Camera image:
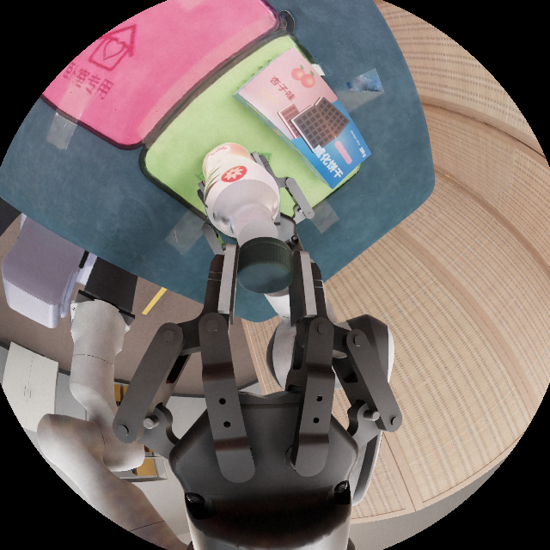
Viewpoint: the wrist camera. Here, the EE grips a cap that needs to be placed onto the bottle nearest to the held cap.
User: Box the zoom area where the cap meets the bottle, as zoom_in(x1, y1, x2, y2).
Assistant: zoom_in(210, 200, 310, 300)
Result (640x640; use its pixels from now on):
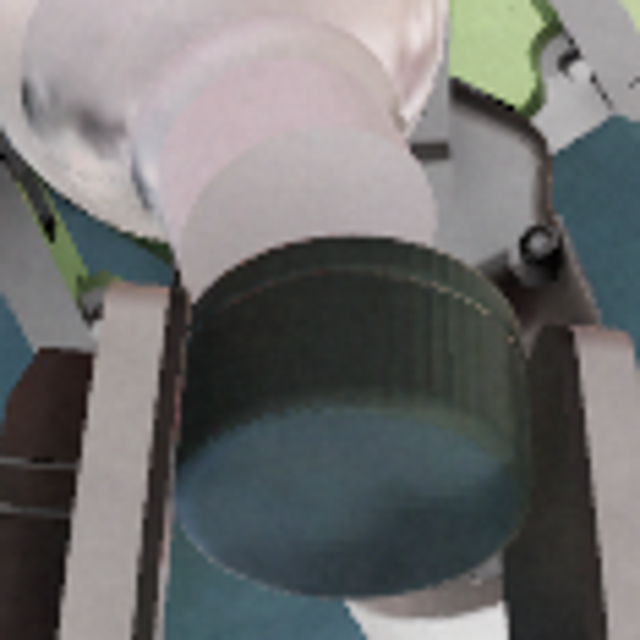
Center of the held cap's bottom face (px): (350, 355)
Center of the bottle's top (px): (310, 243)
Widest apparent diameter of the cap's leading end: 345 px
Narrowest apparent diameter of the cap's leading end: 226 px
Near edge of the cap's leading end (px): (297, 236)
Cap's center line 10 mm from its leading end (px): (351, 443)
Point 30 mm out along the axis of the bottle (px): (395, 449)
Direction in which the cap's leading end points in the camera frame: [-0.04, -0.82, 0.57]
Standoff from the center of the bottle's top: 17.1 mm
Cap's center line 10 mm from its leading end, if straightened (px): (381, 430)
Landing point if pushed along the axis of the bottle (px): (306, 247)

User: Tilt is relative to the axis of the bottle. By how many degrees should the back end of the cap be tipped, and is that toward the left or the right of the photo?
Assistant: 16.6°, toward the right.

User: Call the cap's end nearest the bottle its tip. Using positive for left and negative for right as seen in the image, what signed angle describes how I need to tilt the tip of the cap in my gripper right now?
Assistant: 16.6°

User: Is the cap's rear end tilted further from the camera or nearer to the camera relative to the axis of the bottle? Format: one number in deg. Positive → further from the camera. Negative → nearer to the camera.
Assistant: 3.4

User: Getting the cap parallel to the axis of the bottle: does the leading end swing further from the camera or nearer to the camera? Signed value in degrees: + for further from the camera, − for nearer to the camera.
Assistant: 3.4

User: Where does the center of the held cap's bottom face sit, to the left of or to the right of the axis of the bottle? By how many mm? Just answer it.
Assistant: 0.5 mm left
